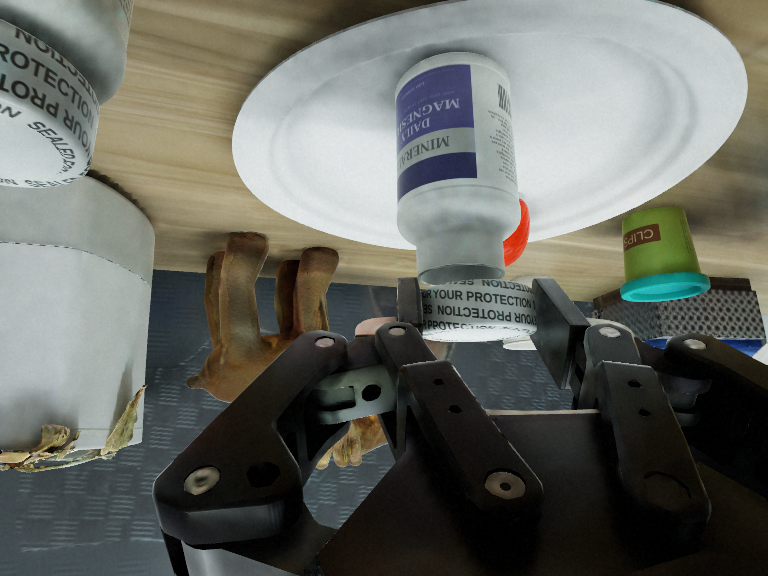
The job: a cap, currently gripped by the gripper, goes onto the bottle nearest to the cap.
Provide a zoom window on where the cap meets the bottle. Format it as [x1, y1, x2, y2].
[380, 210, 590, 420]
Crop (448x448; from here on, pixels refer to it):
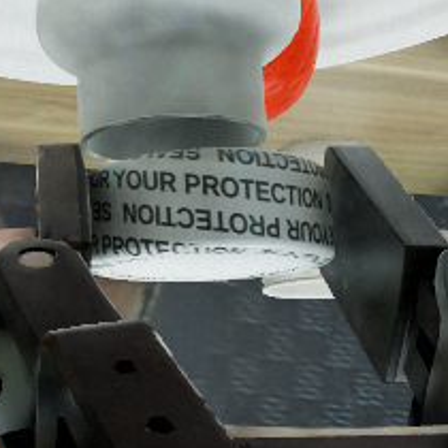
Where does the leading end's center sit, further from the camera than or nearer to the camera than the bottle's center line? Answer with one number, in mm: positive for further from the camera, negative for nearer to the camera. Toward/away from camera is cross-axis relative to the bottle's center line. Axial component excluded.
-7
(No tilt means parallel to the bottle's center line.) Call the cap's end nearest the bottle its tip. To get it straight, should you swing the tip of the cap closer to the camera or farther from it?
farther
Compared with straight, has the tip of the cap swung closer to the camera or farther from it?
closer
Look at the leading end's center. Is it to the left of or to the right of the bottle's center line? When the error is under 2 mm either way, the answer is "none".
right
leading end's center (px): [201, 174]
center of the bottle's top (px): [171, 142]
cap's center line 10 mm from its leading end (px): [204, 235]
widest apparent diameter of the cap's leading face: 243 px
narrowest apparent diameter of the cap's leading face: 52 px
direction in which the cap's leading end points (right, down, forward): [-0.01, -0.97, 0.23]
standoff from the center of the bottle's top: 8 mm
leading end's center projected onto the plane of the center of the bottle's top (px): [198, 129]
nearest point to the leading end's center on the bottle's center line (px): [173, 186]
